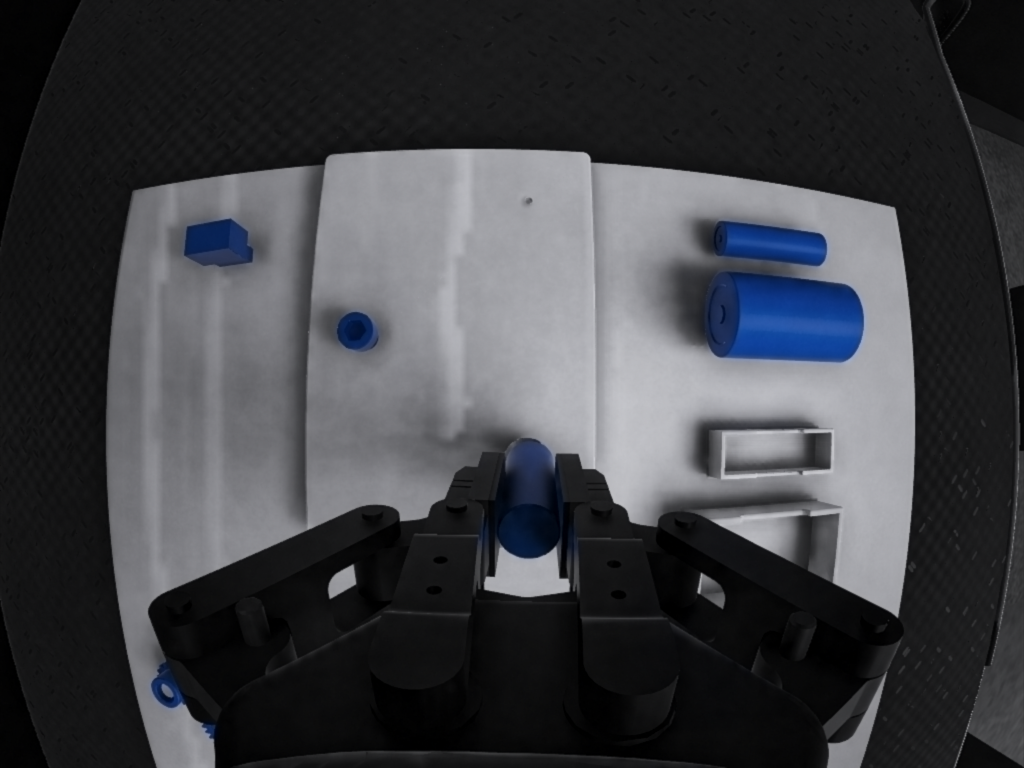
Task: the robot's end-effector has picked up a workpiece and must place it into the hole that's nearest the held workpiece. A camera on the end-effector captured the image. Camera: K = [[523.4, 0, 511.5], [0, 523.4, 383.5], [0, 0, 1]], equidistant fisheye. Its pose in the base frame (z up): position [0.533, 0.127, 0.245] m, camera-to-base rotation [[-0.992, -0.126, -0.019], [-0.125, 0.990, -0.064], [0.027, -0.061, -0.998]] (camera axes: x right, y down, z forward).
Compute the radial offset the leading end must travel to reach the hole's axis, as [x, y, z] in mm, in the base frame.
[0.7, 0.1, 0.0]
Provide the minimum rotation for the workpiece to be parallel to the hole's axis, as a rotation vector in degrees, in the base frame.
[16, -2, 0]
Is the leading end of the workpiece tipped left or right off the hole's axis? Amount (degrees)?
right, 3.7°
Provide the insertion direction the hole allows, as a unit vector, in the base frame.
[0.00, 0.00, -1.00]
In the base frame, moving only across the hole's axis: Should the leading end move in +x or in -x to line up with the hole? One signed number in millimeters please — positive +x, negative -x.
0.7
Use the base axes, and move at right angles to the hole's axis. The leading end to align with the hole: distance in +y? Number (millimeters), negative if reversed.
0.1
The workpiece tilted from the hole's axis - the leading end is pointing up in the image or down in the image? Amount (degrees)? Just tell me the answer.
up, 16.0°
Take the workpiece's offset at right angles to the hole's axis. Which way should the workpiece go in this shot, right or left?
It should go left.
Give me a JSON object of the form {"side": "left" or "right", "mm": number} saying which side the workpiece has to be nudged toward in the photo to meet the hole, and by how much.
{"side": "left", "mm": 0.7}
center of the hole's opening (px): [527, 461]
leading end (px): [530, 463]
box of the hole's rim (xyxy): [503, 438, 550, 485]
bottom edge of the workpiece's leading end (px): [530, 485]
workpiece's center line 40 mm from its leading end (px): [529, 516]
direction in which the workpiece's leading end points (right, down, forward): [0.04, -0.22, 0.98]
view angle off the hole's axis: 6.0°
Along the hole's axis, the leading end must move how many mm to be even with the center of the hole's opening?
Can't tell exactly from nearly end-on: roughly 2 to 21 mm. A side view would settle it.
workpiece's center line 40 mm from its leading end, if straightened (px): [539, 476]
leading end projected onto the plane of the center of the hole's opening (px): [529, 461]
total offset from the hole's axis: 0.7 mm
